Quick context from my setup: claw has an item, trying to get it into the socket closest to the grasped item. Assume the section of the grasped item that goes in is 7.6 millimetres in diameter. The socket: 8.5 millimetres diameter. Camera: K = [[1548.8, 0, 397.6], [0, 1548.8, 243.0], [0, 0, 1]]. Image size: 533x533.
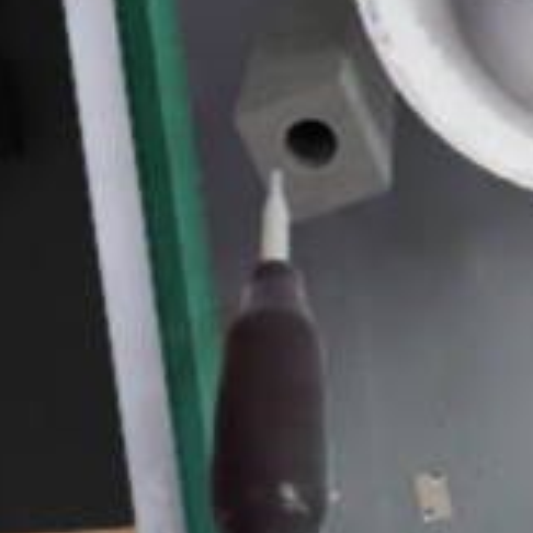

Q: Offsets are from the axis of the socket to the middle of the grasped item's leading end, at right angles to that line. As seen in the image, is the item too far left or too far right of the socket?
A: Too far left

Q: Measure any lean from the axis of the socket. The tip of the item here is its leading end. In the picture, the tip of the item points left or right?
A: left

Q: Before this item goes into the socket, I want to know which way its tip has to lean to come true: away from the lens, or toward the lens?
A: Toward the lens

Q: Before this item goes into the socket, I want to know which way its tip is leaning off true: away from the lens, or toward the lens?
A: Away from the lens
